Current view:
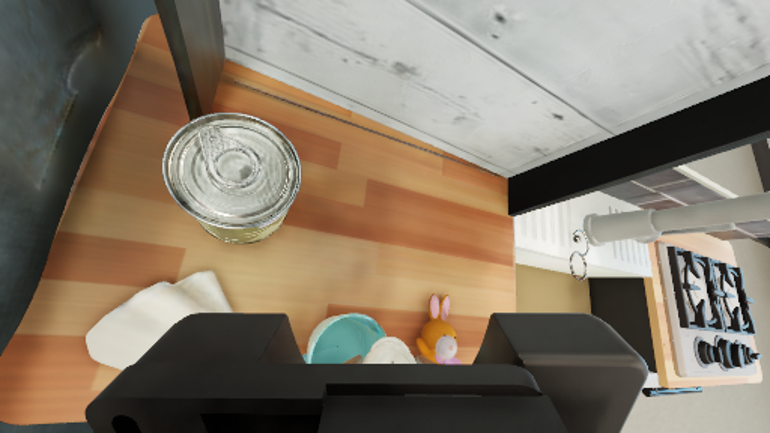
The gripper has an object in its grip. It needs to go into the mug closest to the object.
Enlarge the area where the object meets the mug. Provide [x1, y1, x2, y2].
[240, 203, 470, 433]
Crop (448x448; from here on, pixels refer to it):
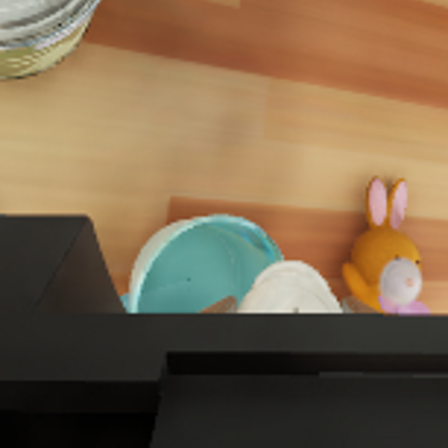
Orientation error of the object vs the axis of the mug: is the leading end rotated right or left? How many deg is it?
right, 25.5 degrees
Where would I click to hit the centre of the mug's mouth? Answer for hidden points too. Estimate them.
[216, 302]
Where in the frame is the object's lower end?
[289, 306]
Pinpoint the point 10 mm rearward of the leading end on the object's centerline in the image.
[289, 311]
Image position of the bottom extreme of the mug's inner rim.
[214, 390]
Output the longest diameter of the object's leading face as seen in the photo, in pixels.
95 px
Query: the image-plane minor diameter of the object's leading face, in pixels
85 px
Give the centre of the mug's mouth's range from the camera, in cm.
21.3 cm
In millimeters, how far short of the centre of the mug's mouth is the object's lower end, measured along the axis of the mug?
Can't tell exactly at this size: roughly 4 to 26 mm. A closer look would settle it.
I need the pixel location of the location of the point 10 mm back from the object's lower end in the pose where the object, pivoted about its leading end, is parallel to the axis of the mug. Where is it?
[302, 314]
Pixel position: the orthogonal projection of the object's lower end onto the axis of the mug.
[230, 314]
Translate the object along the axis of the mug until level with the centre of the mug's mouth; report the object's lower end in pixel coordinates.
[272, 295]
